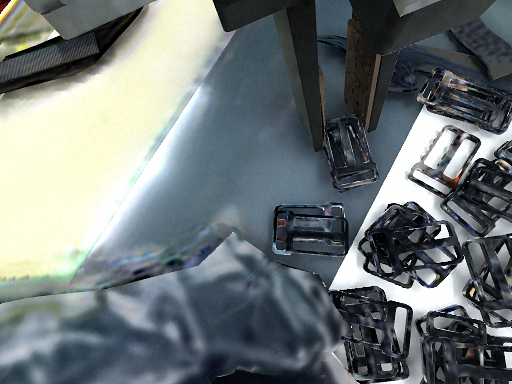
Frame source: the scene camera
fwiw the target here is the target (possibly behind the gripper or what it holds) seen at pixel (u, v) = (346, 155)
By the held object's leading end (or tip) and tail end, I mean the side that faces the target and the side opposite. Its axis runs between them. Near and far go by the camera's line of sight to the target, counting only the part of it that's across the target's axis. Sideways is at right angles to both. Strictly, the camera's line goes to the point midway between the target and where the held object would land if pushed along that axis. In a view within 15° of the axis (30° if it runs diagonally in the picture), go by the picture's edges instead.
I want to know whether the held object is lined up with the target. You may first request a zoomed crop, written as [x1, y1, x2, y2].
[300, 90, 430, 220]
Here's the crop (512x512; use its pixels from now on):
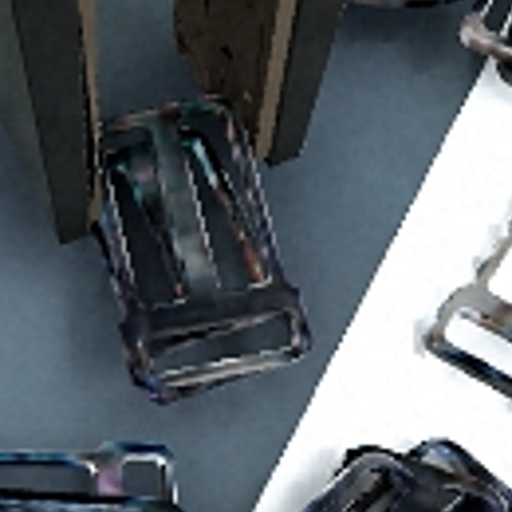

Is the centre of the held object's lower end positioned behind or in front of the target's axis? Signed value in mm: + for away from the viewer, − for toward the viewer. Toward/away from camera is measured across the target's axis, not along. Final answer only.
-0.4

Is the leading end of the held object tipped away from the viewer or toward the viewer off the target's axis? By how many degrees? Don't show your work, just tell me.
Away, 4°

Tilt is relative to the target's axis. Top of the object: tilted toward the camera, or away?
Toward

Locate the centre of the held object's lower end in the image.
(187, 242)

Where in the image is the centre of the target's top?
(182, 256)

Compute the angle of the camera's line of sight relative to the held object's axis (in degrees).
20°

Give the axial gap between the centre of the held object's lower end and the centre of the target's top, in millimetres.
5.5 mm

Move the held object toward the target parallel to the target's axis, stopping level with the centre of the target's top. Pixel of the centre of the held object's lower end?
(180, 258)
